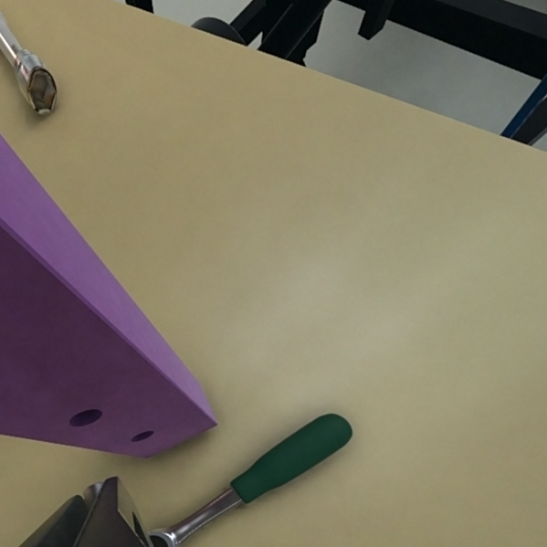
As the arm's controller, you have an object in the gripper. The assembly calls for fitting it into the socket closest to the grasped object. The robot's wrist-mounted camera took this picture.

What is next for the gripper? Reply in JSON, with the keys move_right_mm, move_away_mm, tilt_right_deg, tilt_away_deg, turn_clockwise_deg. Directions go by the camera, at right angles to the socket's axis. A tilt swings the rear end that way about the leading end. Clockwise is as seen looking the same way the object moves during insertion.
{"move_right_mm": 4.2, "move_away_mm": -3.5, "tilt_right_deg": 2, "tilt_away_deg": 10, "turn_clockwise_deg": 0}
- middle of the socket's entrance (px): (85, 418)
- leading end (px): (97, 488)
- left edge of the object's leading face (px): (82, 492)
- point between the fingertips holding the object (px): (100, 498)
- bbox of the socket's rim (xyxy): [68, 409, 102, 426]
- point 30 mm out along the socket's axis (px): (111, 492)
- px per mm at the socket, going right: 2.6
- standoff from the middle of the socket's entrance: 26.2 mm
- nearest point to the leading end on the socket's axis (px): (108, 482)
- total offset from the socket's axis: 5.5 mm
